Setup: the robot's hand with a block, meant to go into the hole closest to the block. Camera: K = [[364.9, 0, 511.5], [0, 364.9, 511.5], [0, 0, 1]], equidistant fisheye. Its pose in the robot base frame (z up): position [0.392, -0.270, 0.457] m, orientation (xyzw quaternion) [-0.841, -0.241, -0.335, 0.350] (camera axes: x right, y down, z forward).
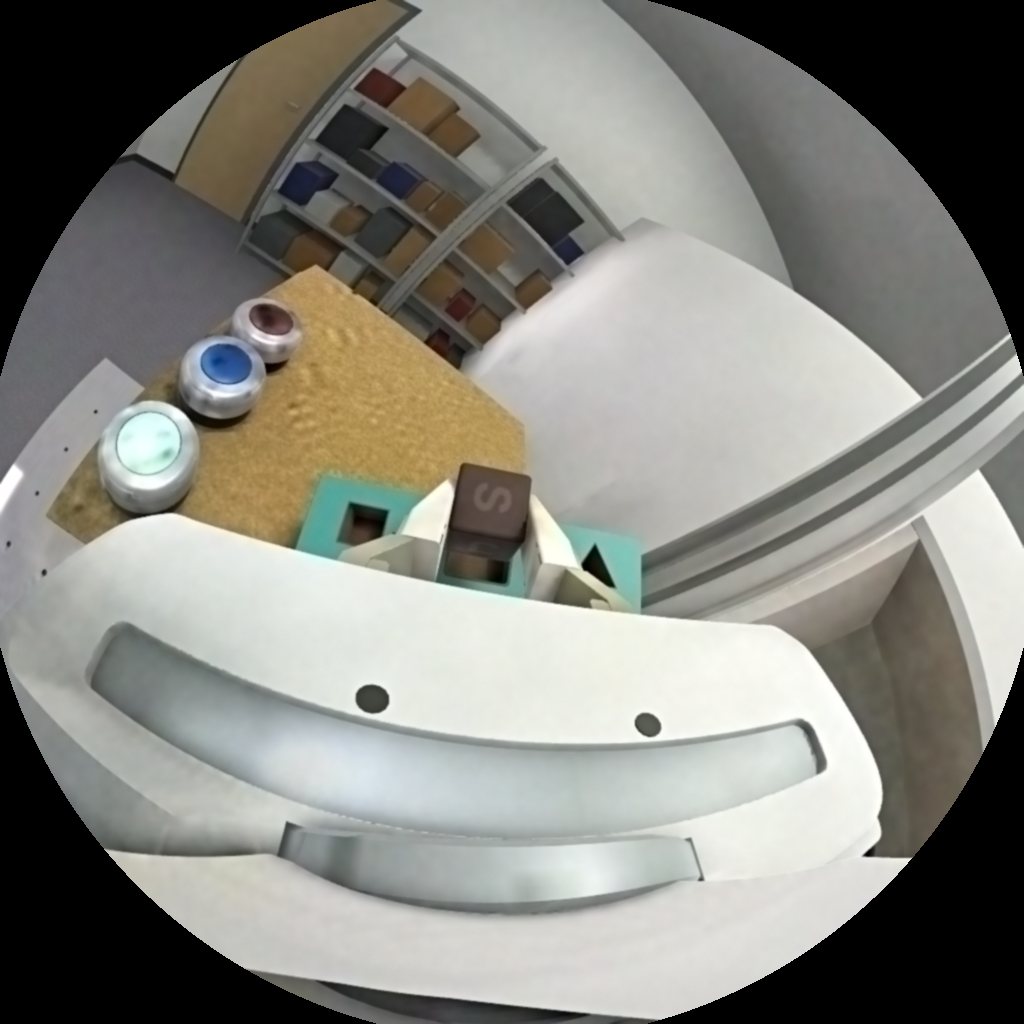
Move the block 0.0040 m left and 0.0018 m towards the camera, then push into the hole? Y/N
No. That move goes the wrong way. Shift the block 0.0040 m right and 0.0018 m towards the camera. Then push it straight in.
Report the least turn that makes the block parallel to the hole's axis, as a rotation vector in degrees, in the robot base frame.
[0, 0, 0]
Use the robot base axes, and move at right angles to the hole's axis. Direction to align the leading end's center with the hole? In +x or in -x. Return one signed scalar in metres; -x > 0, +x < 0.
-0.0037
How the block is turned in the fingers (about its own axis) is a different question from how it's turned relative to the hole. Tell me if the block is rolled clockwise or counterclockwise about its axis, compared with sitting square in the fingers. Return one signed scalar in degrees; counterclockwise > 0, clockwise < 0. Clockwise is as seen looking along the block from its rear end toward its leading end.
1
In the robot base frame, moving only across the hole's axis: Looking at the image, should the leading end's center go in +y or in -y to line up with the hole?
-y
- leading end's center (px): (482, 527)
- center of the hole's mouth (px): (481, 550)
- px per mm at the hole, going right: 1.8
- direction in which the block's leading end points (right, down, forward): [-0.21, 0.39, 0.89]
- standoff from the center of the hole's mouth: 0.0266 m
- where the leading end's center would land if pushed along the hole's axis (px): (475, 544)
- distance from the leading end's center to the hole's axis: 0.0044 m
